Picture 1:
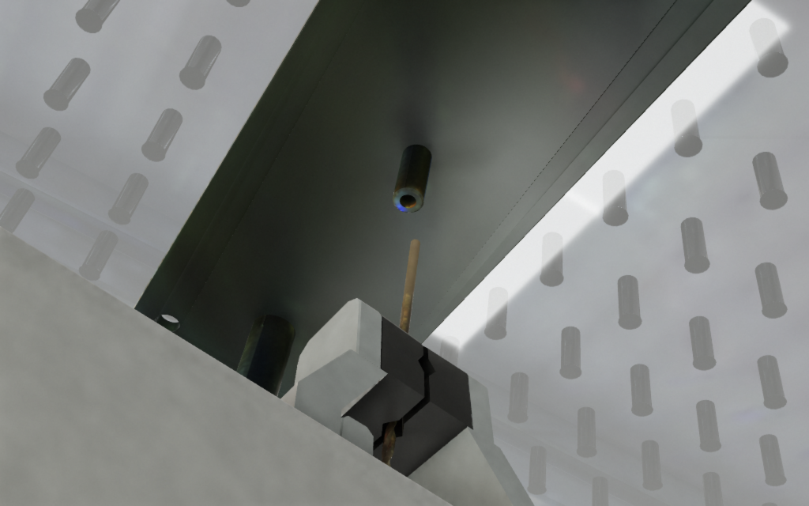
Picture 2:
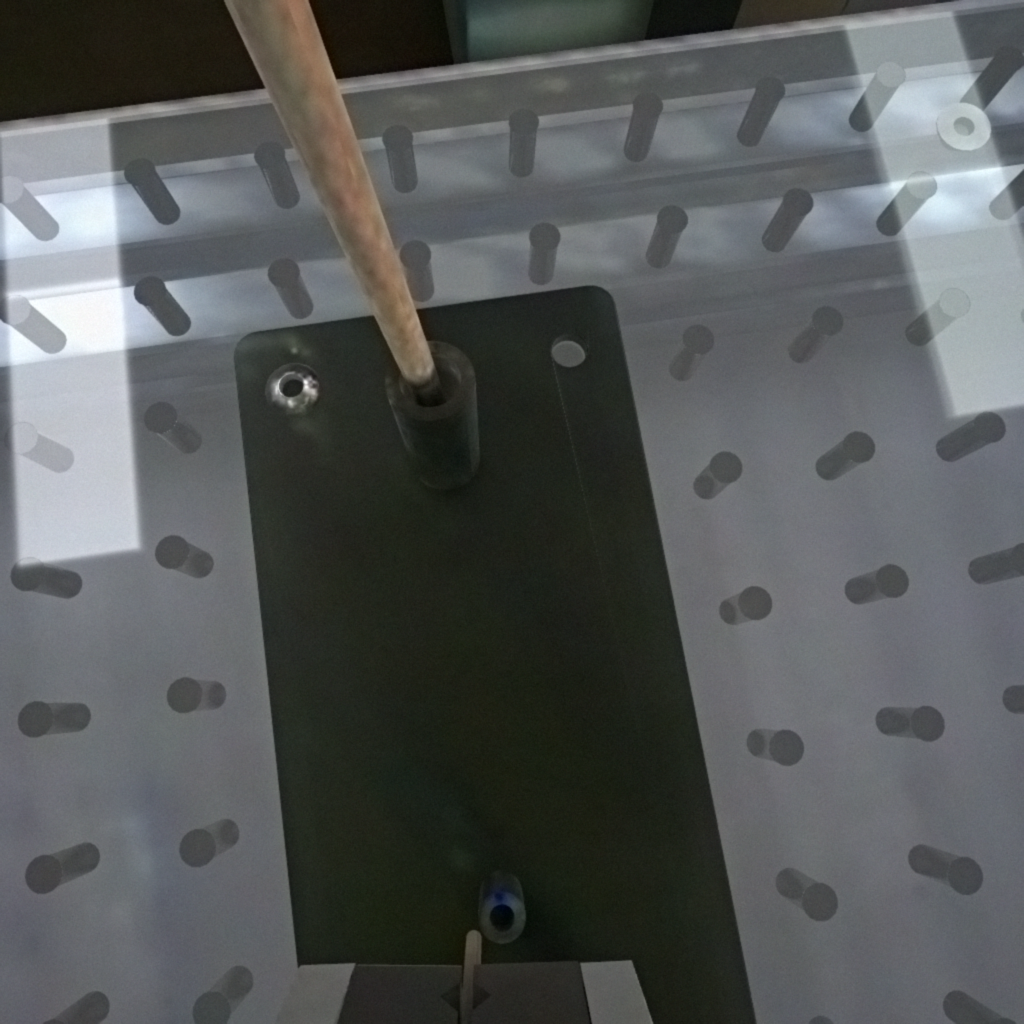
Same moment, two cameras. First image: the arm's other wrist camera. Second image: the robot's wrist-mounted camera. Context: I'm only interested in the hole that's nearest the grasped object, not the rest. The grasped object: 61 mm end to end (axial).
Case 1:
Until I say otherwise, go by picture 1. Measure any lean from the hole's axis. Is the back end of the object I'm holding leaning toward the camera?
Yes.
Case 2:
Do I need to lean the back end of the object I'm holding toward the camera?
No.
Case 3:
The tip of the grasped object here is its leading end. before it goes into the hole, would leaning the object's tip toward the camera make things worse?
no
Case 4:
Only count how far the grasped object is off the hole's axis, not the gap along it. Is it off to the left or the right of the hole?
right
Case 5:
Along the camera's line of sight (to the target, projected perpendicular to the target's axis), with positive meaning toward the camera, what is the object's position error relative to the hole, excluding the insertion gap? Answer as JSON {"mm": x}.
{"mm": -2.0}
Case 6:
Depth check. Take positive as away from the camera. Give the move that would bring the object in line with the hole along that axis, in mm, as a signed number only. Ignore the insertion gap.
-2.0
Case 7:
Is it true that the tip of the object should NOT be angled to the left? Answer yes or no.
yes
